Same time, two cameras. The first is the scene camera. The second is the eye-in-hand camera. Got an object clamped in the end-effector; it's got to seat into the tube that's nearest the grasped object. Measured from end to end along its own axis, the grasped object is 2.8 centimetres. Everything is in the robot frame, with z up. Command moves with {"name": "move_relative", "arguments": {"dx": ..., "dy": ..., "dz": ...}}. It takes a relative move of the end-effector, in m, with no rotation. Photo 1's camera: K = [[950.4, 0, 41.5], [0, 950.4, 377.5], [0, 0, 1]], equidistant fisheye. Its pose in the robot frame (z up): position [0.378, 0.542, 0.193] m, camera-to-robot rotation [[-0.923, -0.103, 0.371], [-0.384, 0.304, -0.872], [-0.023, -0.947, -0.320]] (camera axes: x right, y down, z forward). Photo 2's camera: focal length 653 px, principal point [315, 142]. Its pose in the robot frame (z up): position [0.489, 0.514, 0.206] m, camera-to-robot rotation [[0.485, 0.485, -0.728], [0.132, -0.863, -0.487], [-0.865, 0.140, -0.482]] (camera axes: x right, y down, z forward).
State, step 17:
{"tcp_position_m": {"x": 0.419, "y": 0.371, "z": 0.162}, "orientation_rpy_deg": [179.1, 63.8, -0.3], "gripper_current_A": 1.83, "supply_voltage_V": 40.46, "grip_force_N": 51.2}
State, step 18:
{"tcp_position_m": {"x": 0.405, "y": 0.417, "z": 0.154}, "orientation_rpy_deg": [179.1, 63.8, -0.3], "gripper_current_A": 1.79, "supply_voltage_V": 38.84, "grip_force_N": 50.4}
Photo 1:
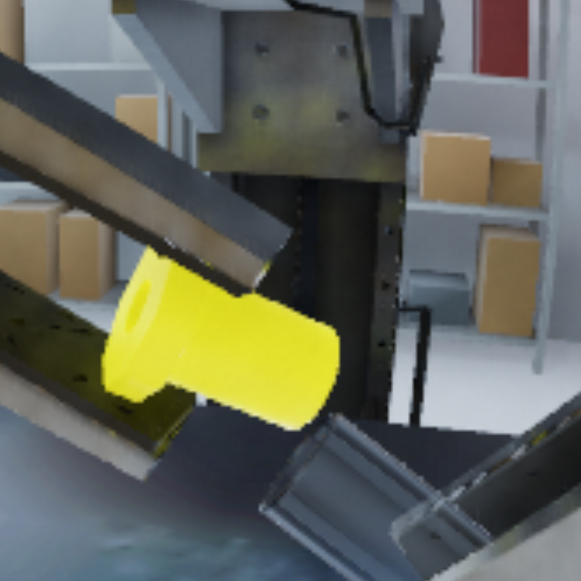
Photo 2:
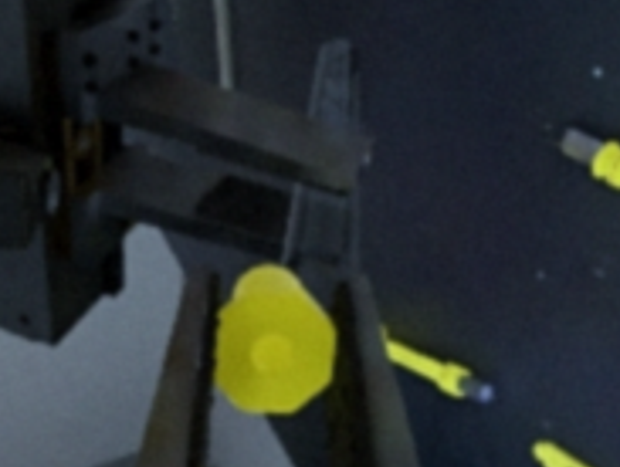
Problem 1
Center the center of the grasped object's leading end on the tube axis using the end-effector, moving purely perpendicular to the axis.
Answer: {"name": "move_relative", "arguments": {"dx": 0.006, "dy": 0.001, "dz": -0.009}}
